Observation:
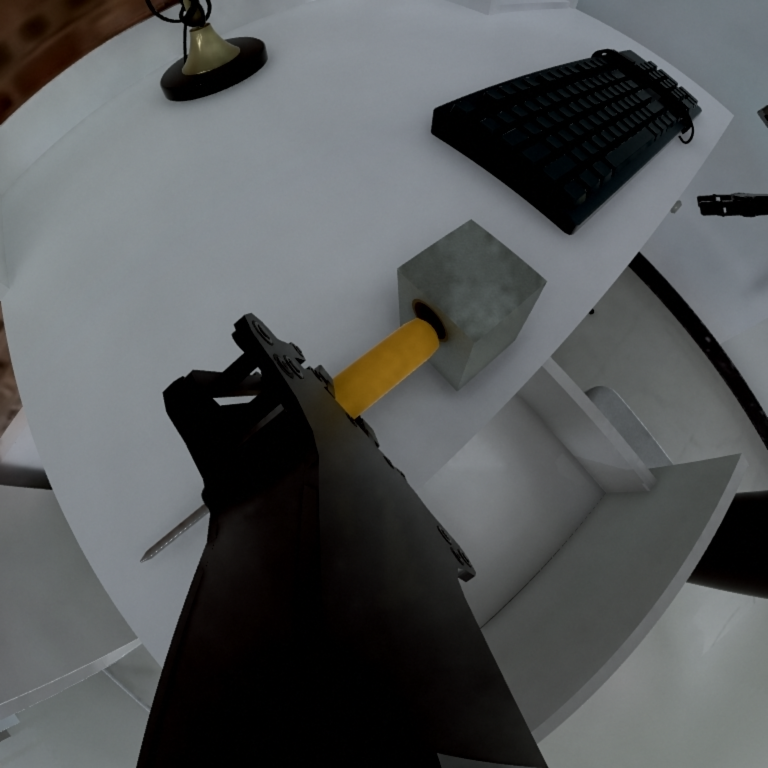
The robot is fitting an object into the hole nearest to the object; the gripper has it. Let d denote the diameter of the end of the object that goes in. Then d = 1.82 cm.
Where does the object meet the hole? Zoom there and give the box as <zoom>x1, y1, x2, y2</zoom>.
<zoom>320, 280, 510, 470</zoom>
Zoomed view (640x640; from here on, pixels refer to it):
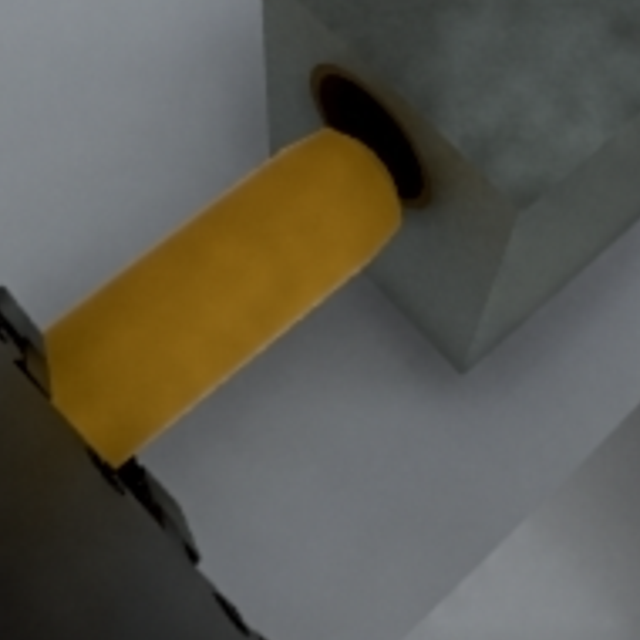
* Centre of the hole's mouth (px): [369, 137]
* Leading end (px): [371, 170]
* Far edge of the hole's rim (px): [349, 154]
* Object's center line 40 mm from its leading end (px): [126, 362]
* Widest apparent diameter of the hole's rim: 153 px
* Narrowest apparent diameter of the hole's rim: 55 px
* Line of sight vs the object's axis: 70°
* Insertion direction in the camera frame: [0.77, -0.62, 0.17]
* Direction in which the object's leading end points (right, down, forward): [0.77, -0.61, 0.16]
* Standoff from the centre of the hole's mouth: 2.5 mm
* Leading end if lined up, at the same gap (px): [355, 148]
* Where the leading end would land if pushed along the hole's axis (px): [385, 159]
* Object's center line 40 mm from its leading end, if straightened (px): [128, 363]
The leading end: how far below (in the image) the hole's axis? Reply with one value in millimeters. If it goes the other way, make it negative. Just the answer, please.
3.4
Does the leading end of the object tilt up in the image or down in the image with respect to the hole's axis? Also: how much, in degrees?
0°
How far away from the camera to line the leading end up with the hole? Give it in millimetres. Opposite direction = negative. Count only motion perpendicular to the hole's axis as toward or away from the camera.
-0.3
